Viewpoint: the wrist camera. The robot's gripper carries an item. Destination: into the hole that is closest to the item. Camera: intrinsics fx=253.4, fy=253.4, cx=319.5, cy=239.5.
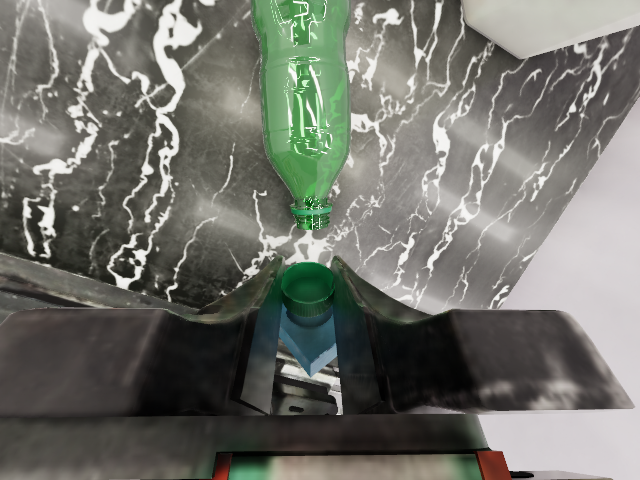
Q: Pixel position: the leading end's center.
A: (308, 296)
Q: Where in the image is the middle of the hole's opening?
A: (309, 306)
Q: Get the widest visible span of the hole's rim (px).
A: 48
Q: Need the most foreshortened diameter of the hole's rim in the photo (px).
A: 39
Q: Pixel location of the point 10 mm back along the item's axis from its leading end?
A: (308, 284)
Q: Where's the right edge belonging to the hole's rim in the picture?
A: (333, 306)
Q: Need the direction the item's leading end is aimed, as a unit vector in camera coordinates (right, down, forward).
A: [-0.04, 0.78, 0.63]
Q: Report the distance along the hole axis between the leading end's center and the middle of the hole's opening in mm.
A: 35 mm
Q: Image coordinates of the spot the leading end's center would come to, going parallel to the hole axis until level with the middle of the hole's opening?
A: (308, 331)
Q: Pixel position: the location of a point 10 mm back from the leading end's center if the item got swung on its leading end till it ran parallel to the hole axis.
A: (308, 283)
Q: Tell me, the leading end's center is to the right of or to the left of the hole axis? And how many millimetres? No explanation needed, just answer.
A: 1 mm left
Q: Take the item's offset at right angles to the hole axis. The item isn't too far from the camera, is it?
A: No, it isn't.
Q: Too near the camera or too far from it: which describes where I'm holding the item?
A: Too near the camera.
